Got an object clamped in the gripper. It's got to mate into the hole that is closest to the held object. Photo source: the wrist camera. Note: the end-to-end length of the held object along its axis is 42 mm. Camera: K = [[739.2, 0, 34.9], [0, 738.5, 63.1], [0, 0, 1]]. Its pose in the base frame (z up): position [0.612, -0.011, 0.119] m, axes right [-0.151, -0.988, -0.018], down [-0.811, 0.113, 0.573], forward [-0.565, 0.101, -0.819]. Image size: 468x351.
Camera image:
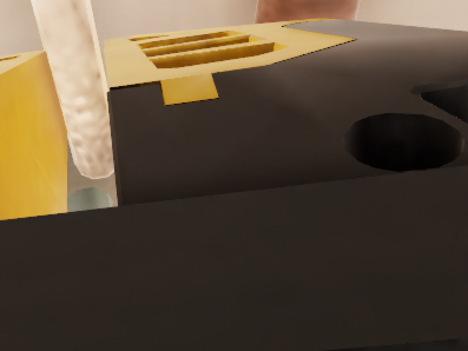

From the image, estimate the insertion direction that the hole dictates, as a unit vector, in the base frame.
[-1.00, -0.06, 0.00]
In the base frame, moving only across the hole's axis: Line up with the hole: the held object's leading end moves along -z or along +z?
-z
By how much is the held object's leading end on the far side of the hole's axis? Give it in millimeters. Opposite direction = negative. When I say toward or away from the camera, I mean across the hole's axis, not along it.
-3
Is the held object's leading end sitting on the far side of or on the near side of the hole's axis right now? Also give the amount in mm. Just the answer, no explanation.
near side, 3 mm
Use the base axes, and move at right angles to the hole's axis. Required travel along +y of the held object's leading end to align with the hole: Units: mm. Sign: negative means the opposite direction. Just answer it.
4
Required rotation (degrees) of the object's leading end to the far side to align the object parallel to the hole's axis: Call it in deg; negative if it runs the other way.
-7
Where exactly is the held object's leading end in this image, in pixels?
(98, 164)
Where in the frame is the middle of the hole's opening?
(87, 206)
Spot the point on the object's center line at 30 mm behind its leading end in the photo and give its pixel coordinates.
(67, 31)
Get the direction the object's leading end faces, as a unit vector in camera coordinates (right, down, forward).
[0.20, 0.73, 0.65]
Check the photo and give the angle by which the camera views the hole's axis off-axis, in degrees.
45 degrees
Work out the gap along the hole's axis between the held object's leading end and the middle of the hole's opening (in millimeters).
12 mm
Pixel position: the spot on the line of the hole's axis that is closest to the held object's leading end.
(74, 157)
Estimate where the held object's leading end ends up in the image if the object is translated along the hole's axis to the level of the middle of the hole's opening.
(110, 214)
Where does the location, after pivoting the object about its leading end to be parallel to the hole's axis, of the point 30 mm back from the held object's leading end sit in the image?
(65, 17)
